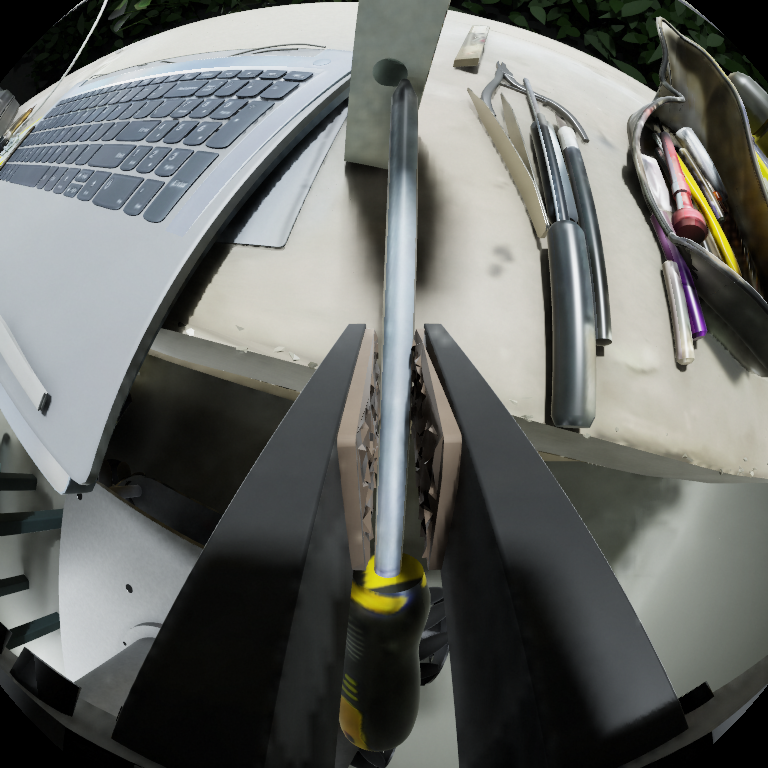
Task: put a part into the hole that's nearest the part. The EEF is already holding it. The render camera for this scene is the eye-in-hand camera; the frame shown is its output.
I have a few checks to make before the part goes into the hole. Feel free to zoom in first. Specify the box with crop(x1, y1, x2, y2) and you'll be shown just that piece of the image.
crop(350, 20, 480, 150)
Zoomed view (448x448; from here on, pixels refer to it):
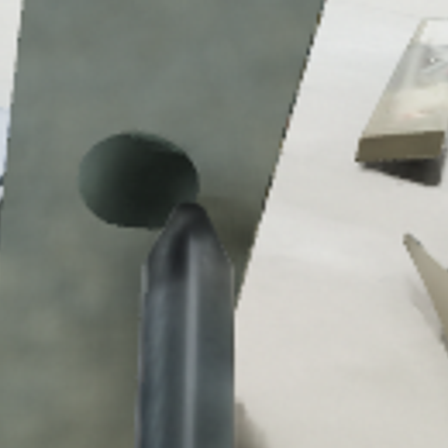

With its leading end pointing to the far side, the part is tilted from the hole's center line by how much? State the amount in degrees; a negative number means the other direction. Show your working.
Leading end at [189, 205]
20 mm back along its center line: [186, 363]
If it were straight, that would be at [149, 305]
The difference has a component of 49.8 px to the far side
At about 9.75 px/mm, that's 49.8 / 9.75 = 5.1 mm
Its back end leans asin(5.1 / 20) = 15° that way, so its leading end points to the near side
Final answer: -15

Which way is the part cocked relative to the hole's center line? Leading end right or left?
left
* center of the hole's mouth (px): [137, 182]
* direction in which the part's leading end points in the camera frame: [0.04, -0.99, -0.11]

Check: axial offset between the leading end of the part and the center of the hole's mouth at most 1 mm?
yes
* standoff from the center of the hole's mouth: 0.9 mm
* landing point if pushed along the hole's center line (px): [190, 201]
